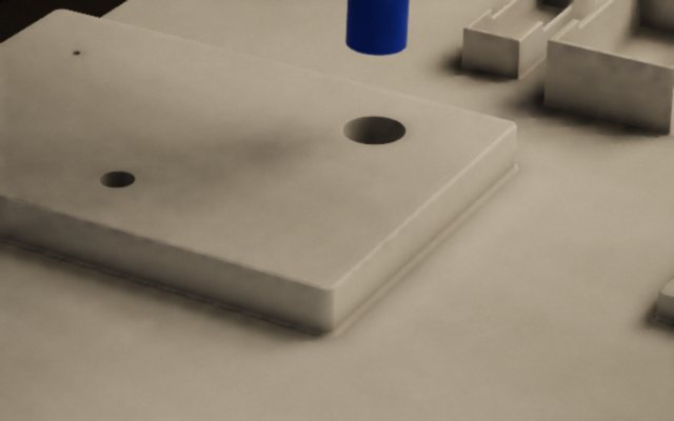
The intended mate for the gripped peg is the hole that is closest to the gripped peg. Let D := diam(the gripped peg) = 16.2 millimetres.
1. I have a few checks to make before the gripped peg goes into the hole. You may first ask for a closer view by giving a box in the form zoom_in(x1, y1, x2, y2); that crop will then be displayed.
zoom_in(260, 0, 460, 200)
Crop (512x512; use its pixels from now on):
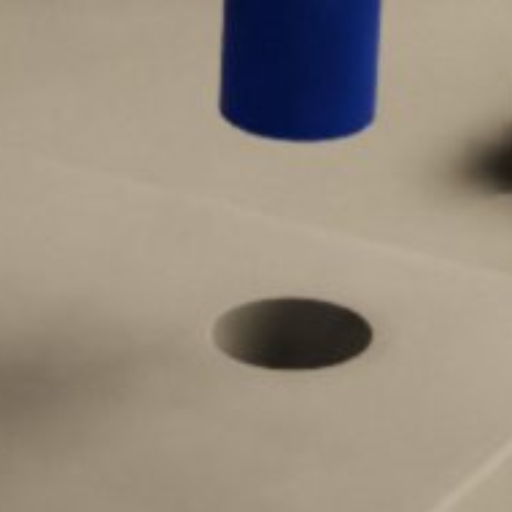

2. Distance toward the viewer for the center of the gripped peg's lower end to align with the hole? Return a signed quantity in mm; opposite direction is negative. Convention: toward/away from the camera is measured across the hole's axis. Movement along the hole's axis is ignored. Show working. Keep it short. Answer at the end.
Bottom at x=297, y=115, hole at x=291, y=332
Gap along the axis ≈ 23.8 mm
Pushed straight in, it lands at x=292, y=321
Its miss has a component of 11.2 px away from the viewer
Scale that way ≈ 4.26 px/mm
Offset = 11.2 / 4.26 = 2.6 mm
Answer: 2.6

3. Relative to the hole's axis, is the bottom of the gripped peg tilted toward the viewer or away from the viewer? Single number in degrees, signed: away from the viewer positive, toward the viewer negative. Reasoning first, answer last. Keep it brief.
If it were straight, the gripped peg would be seen about 65° from end-on
It's seen about 69° from end-on
Its upper end leans 69 - 65 = 4° away from the viewer, so its bottom points toward the viewer
Answer: -4

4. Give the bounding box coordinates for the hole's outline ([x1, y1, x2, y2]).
[210, 297, 371, 369]

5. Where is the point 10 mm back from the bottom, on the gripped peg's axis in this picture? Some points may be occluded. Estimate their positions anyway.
x=301, y=24

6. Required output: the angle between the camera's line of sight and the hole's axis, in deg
63 deg

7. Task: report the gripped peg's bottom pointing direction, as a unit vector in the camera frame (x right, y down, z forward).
[-0.04, 0.91, 0.42]

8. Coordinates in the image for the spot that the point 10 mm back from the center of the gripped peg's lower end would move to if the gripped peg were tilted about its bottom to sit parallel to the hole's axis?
x=298, y=26

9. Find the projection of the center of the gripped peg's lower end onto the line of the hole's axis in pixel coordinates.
x=295, y=126
